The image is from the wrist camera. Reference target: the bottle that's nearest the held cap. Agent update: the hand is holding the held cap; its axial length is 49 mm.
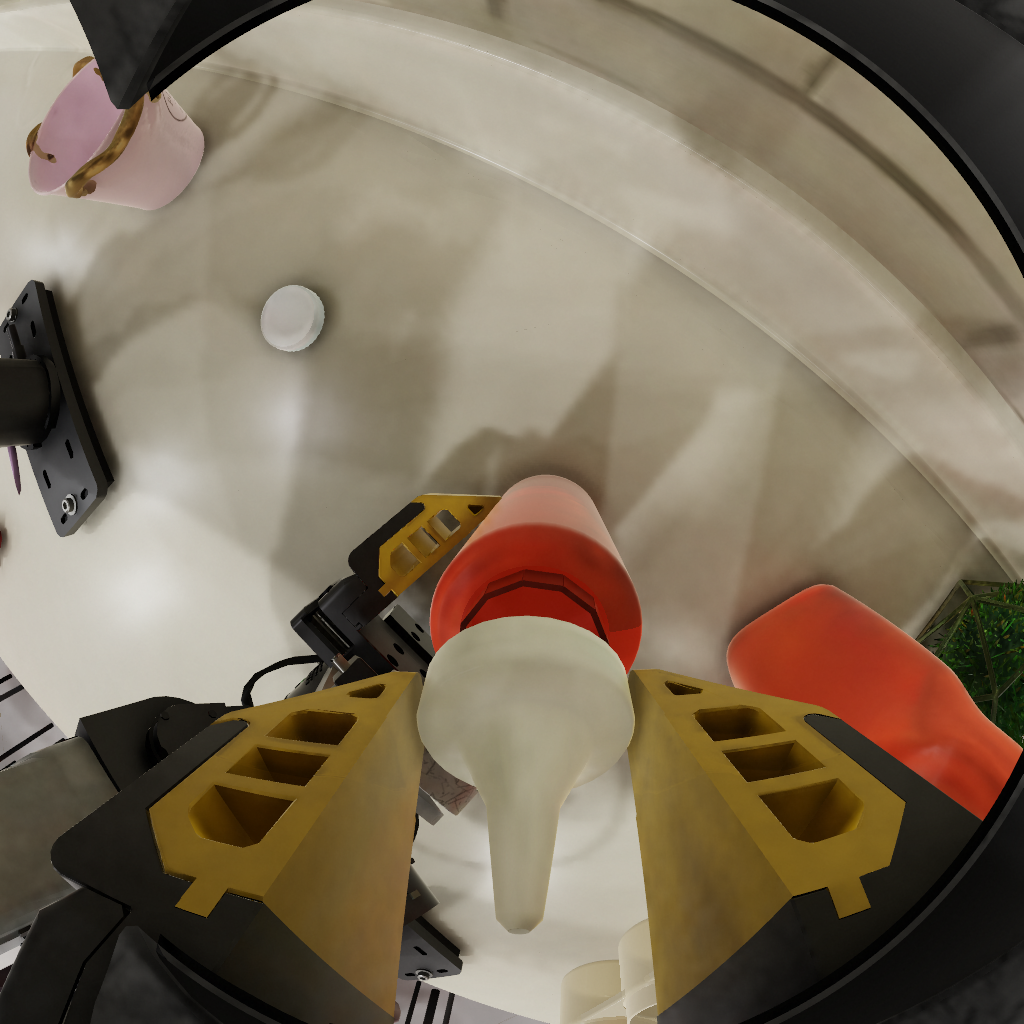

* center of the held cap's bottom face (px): x=526, y=692
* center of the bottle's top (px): x=532, y=652
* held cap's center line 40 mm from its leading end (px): x=520, y=874
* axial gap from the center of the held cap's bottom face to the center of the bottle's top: 15.1 mm
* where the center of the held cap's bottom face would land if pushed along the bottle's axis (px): x=530, y=660
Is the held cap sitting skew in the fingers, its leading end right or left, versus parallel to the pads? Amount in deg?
right, 1.5 deg
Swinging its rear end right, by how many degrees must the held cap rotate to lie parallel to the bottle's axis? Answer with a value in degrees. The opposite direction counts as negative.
-4.4
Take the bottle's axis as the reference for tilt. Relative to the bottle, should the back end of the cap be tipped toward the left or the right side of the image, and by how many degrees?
Toward the left side, 4.4 degrees
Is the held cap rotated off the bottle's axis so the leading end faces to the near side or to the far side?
near side
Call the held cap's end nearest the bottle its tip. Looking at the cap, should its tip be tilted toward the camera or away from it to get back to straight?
away
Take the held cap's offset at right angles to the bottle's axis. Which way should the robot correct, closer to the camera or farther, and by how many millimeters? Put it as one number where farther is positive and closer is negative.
-1.9 mm
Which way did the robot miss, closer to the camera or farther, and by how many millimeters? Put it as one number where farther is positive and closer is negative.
+1.9 mm
